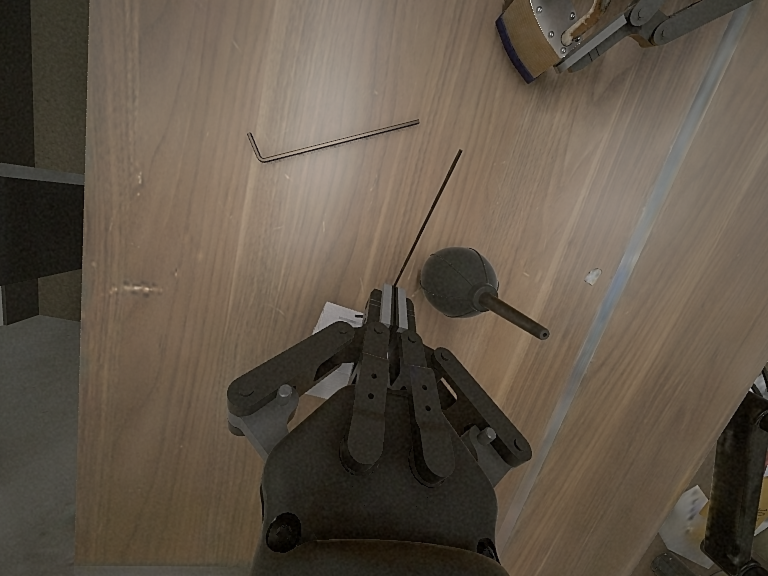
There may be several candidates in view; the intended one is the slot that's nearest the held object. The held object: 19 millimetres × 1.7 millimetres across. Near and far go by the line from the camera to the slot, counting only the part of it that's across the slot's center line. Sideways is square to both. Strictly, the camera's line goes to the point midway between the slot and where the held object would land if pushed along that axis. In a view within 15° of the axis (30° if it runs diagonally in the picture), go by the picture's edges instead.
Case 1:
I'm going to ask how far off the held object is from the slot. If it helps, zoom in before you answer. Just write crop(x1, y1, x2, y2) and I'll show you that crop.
crop(300, 210, 420, 330)
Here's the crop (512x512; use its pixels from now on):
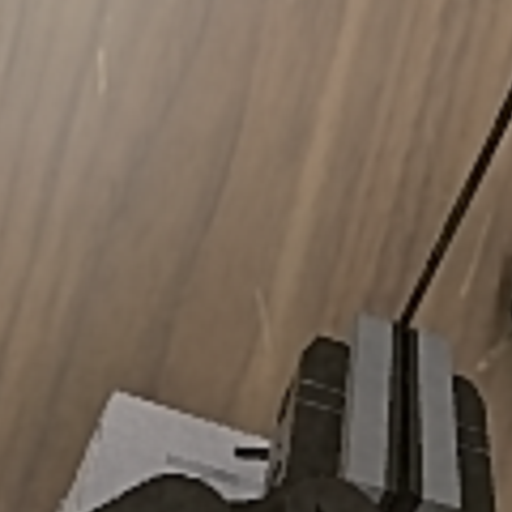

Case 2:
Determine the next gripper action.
Swing the held object's back end 6° right and 4° towards the camera, pivoting on its leading end. Turn it 16° clockwise, as seen from its back end. Move the held object 8.1 mm left. Then push it straight in.

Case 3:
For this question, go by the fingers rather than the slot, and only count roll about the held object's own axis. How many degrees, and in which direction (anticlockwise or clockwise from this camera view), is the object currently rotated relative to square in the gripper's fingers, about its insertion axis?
17°, anticlockwise

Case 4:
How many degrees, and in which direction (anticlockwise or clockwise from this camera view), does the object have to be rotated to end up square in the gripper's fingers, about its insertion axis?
17°, clockwise

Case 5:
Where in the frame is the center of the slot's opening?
[220, 475]

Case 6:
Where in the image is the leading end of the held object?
[285, 461]

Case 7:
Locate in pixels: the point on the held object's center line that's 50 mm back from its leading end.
[391, 226]

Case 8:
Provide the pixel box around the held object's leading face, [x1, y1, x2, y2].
[231, 454, 339, 467]

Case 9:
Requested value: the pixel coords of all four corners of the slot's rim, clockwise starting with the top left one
[167, 453], [275, 487], [273, 498], [164, 464]

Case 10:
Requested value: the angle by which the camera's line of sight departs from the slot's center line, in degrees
38°

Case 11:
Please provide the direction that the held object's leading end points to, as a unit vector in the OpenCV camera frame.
[-0.33, 0.71, 0.62]

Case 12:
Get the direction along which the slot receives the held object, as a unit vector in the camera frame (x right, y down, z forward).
[-0.39, 0.62, 0.68]

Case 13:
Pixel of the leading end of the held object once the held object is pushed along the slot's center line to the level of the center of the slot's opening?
[260, 500]

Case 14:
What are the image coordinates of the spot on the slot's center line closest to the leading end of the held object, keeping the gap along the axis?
[244, 435]
